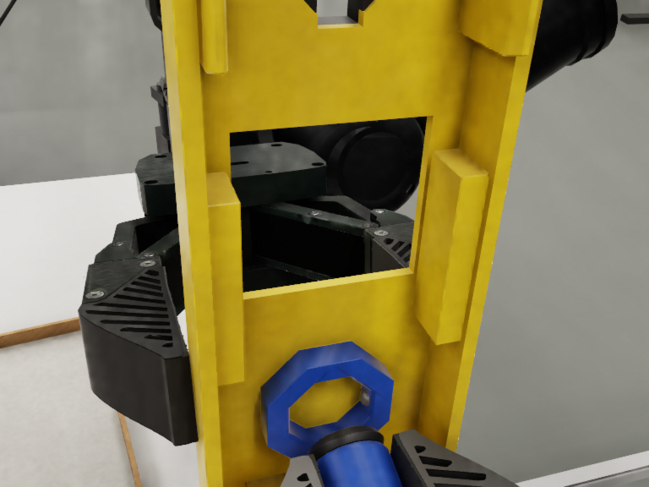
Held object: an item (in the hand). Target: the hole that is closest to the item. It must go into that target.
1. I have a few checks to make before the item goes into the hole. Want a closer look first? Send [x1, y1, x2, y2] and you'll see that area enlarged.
[250, 317, 420, 487]
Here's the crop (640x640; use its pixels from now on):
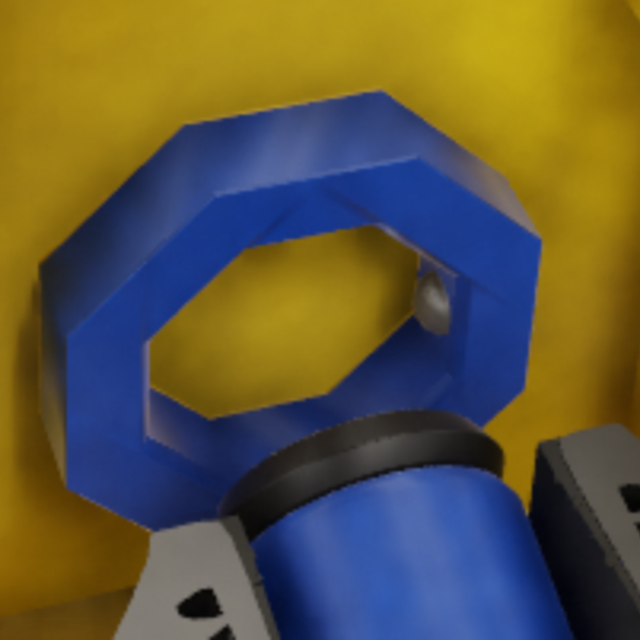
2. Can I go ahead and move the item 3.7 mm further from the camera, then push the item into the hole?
No. That move goes the wrong way. Swing the item's rear end 6° to the right and 18° nearer to the camera, pivoting on its leading end. Move the item 3.7 mm nearer to the camera. Then guide it straight in.
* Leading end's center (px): (346, 474)
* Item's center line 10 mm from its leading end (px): (391, 607)
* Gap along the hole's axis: 7.3 mm
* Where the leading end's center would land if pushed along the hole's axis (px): (313, 401)
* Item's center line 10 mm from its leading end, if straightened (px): (396, 581)
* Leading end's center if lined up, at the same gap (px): (338, 439)
